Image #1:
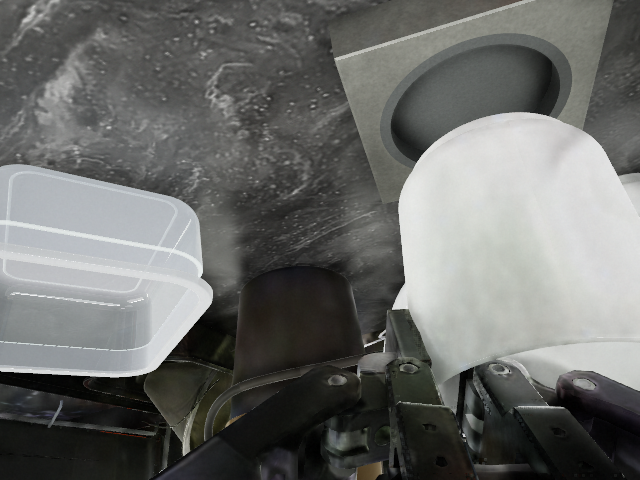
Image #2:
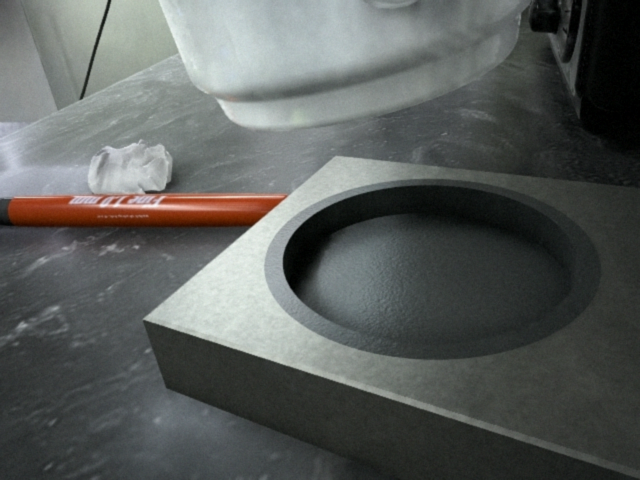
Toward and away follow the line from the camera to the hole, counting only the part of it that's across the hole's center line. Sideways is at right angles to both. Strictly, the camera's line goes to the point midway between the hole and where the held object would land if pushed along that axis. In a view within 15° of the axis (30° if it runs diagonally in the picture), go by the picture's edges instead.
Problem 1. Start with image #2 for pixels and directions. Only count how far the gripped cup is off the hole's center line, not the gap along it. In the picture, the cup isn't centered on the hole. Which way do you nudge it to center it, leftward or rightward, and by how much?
Rightward, 13.1 mm
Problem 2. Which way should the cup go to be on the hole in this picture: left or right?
right
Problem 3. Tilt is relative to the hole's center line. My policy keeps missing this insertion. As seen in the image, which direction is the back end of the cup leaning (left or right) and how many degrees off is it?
Left, 9 degrees
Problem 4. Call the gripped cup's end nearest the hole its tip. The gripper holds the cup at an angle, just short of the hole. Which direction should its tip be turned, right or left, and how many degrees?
Left, 9 degrees
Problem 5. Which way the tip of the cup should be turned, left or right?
It should be turned to the left.
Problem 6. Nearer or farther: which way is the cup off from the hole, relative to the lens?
Farther
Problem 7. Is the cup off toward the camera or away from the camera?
away from the camera
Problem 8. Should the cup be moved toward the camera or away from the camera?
toward the camera
